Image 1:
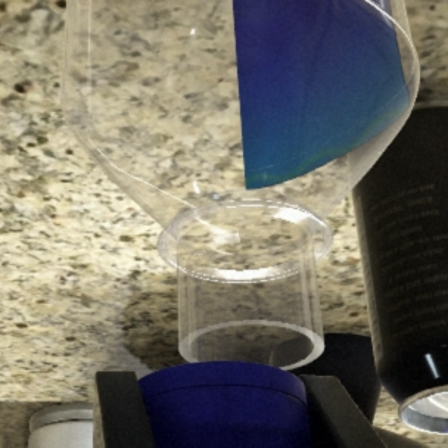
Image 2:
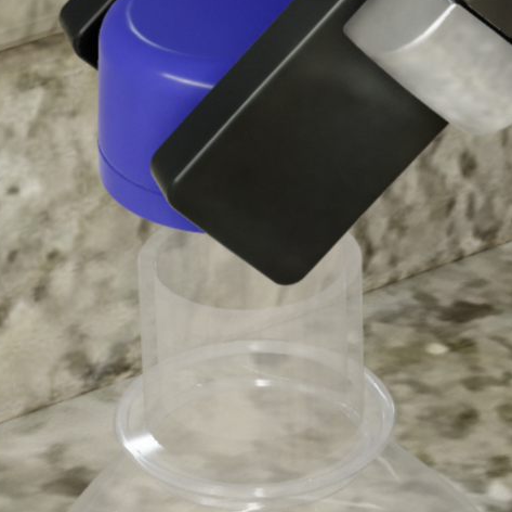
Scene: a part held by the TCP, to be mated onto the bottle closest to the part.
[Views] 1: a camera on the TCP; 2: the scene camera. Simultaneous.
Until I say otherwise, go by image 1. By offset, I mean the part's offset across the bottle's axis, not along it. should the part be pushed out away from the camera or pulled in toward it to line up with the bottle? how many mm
pushed out away from the camera, 1.7 mm

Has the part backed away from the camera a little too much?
No
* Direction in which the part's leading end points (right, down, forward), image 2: [0.03, 0.85, 0.52]
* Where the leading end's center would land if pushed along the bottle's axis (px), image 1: [213, 346]
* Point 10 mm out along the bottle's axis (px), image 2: [246, 182]
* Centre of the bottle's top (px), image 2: [249, 259]
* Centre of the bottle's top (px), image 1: [250, 348]

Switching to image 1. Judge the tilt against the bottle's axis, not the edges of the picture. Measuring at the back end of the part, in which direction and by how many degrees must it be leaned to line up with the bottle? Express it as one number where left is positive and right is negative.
+2°
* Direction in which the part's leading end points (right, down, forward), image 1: [0.03, -0.85, 0.53]
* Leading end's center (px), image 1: [215, 392]
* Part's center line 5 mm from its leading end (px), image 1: [217, 420]
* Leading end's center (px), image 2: [231, 166]
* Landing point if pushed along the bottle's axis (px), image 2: [233, 231]
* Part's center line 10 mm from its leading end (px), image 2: [230, 88]
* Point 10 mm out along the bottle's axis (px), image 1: [254, 403]
